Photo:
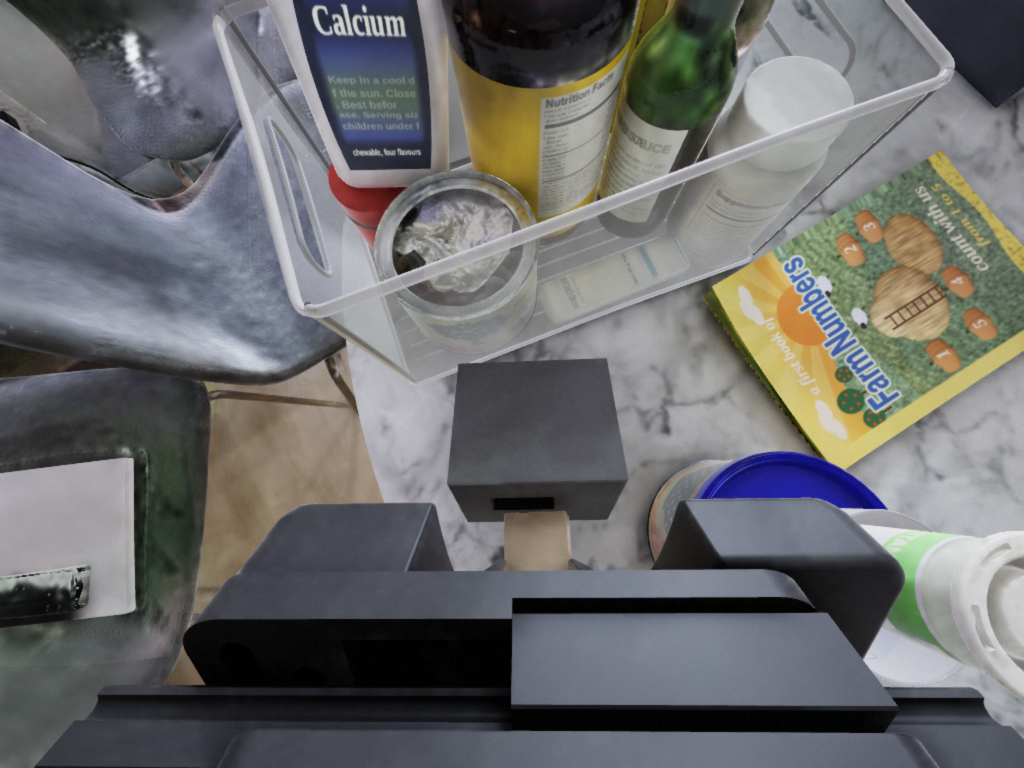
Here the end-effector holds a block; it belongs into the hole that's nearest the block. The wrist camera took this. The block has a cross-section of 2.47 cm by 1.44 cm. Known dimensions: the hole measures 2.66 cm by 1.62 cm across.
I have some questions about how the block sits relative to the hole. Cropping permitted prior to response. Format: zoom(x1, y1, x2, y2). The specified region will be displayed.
zoom(440, 450, 600, 610)
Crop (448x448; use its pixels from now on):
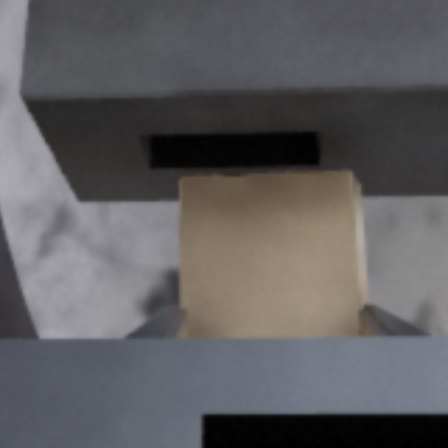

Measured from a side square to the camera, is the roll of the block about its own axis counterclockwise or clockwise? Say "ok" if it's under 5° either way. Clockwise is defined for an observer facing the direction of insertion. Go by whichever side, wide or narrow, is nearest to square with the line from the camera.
counterclockwise

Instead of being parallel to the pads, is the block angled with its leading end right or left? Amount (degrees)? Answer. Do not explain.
0°

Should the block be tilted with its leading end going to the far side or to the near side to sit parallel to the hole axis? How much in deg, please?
8° to the far side

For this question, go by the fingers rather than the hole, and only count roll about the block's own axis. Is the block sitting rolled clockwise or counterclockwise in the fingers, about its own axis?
counterclockwise

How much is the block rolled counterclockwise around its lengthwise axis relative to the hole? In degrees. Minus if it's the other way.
9

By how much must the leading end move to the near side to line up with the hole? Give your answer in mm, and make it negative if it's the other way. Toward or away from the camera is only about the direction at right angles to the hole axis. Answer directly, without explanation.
0

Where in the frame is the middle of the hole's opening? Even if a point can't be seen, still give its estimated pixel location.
(232,151)

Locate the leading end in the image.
(272,179)

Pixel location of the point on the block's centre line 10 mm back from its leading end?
(274,252)

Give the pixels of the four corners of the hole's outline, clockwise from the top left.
(138,135), (323,131), (319,165), (149,169)

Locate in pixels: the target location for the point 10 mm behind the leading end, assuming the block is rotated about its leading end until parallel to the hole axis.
(275,251)
